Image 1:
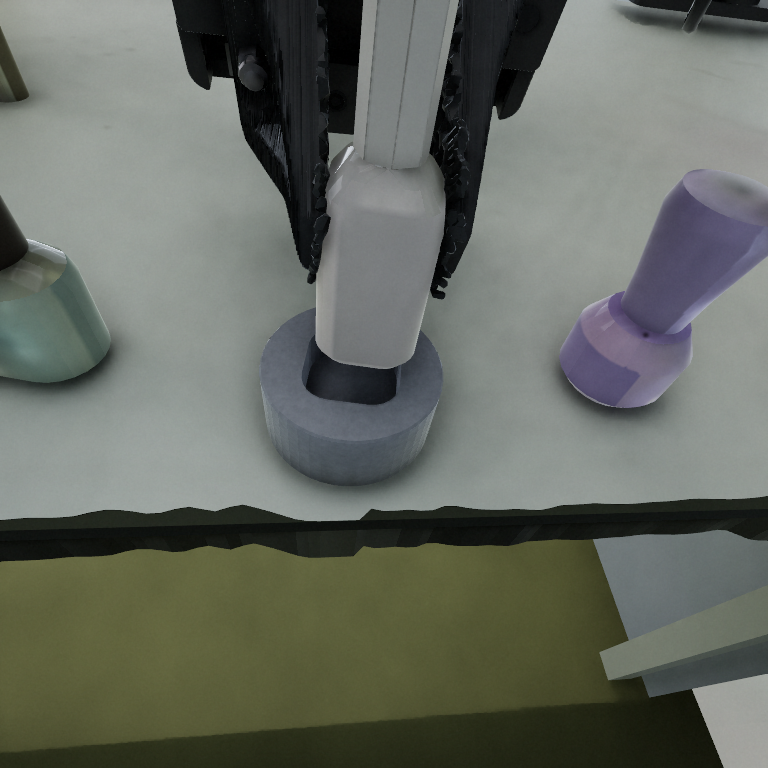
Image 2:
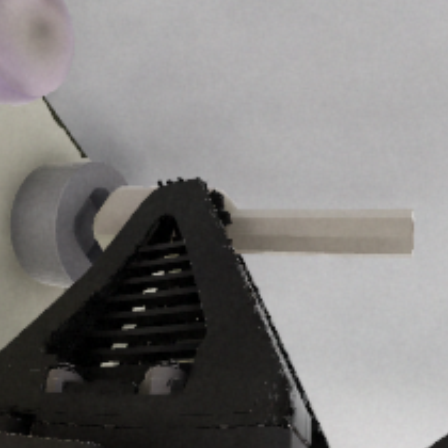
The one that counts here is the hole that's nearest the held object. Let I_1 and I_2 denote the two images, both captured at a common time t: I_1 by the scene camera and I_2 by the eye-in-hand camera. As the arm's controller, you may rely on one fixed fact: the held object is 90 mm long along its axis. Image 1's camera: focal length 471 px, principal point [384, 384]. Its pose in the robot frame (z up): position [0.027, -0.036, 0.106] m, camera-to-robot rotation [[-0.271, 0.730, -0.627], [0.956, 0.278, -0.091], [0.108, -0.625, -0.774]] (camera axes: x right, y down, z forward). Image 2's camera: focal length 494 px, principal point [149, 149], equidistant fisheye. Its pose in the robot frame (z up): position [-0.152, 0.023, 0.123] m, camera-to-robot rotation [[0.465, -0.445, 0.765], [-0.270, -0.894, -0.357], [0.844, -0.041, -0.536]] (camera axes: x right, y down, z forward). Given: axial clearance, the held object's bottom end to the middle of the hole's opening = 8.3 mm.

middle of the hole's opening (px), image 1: [353, 363]
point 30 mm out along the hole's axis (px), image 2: [178, 231]
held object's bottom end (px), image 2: [114, 226]

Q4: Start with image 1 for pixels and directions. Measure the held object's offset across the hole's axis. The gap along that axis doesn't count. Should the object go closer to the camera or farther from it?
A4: Closer

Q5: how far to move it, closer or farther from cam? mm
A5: closer, 2 mm

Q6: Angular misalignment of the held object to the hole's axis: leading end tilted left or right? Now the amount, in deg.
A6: left, 1 degree
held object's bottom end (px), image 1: [366, 336]
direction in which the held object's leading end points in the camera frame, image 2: [-0.84, 0.05, 0.55]
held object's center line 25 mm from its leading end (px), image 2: [182, 229]
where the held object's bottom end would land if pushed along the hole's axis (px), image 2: [94, 225]
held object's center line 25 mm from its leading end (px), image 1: [378, 243]
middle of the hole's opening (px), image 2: [100, 226]
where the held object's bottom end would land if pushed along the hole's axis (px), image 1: [363, 360]
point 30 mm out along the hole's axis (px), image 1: [362, 261]
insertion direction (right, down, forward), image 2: [-0.84, 0.04, 0.54]
